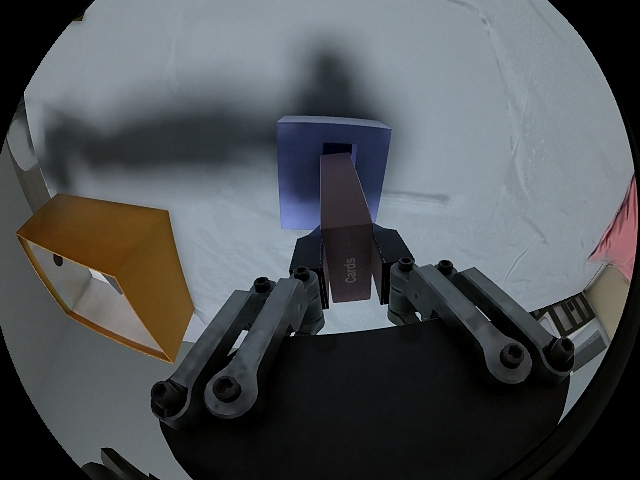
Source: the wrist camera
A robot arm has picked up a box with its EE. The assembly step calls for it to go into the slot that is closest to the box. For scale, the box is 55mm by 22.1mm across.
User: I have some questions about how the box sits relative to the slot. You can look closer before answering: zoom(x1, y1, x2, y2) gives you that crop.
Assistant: zoom(220, 100, 430, 310)
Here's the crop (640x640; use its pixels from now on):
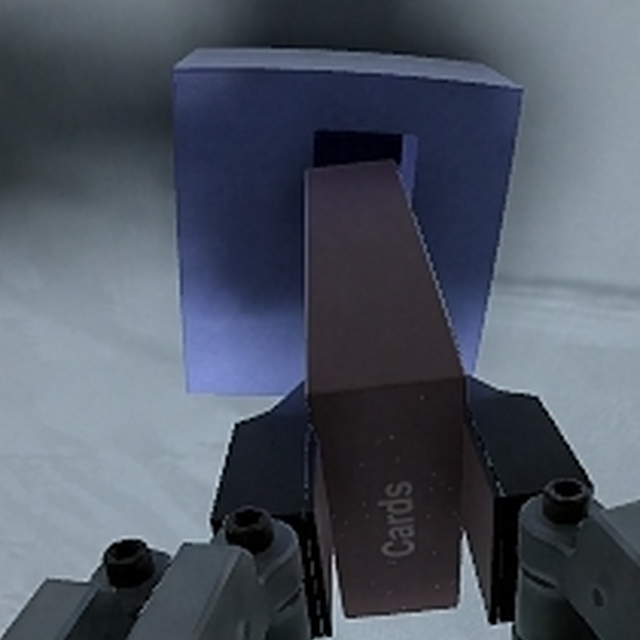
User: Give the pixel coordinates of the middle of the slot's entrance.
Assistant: (358, 239)
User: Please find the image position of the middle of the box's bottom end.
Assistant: (360, 261)
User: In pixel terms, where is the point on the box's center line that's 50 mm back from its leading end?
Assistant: (377, 375)
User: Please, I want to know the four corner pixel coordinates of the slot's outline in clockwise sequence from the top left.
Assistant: (314, 129), (418, 135), (395, 337), (305, 334)
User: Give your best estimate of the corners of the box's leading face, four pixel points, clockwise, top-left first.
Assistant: (303, 167), (394, 157), (408, 343), (330, 351)
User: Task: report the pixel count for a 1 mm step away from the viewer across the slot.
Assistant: 3.5
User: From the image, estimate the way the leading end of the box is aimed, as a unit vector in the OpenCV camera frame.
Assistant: [0.00, -0.65, 0.76]
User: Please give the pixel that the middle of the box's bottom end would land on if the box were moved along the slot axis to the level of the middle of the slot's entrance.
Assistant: (359, 255)
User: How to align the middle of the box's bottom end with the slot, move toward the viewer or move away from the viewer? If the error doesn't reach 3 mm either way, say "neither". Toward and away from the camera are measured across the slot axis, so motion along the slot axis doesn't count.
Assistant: toward
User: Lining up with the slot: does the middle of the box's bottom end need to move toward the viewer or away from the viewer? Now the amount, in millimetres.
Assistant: toward, 4.6 mm
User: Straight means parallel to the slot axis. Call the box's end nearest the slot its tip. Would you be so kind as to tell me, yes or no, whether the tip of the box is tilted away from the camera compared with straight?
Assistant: No
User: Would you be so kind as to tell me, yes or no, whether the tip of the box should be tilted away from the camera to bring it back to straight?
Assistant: Yes
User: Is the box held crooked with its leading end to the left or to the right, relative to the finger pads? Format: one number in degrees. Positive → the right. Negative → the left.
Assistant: 0
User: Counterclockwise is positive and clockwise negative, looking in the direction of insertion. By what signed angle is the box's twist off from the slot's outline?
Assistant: +10°
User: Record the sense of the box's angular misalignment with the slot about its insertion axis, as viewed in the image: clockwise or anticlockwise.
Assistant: anticlockwise
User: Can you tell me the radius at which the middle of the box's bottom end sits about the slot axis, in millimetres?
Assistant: 4.6 mm
